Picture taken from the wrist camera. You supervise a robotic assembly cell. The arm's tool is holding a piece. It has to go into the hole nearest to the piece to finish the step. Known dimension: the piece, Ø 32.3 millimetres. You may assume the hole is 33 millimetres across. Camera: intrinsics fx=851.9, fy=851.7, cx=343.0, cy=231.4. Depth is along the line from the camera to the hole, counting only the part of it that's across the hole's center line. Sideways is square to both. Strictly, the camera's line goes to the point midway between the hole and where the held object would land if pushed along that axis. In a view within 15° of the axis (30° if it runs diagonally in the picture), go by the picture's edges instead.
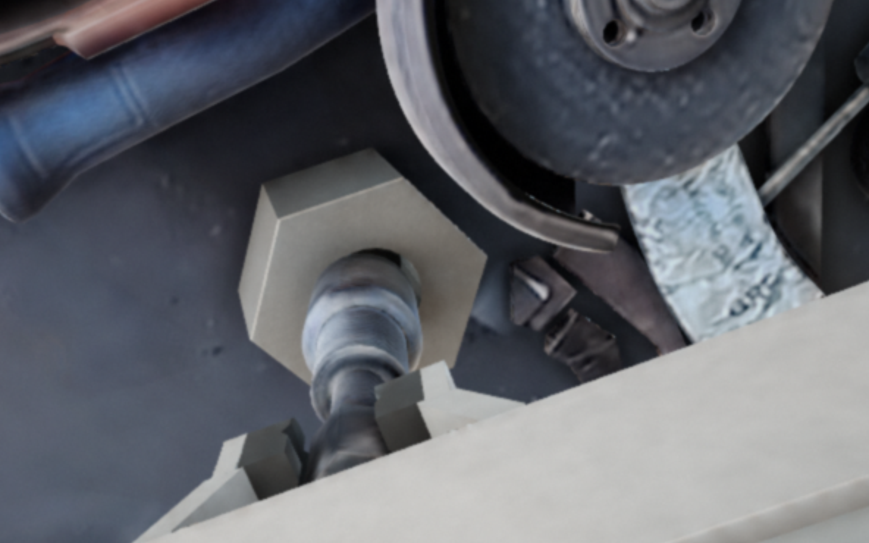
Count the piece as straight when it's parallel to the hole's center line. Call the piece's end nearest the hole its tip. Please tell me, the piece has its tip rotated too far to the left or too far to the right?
Too far to the right.

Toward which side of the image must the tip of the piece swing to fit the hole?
Left

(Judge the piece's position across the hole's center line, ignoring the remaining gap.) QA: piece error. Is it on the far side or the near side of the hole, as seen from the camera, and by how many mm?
Near side, 2 mm

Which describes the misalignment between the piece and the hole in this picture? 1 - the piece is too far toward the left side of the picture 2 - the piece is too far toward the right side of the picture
1

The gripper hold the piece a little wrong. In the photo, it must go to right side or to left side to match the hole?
Right side

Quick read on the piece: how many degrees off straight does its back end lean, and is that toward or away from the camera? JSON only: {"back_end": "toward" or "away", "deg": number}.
{"back_end": "toward", "deg": 11}

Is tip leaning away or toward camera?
away
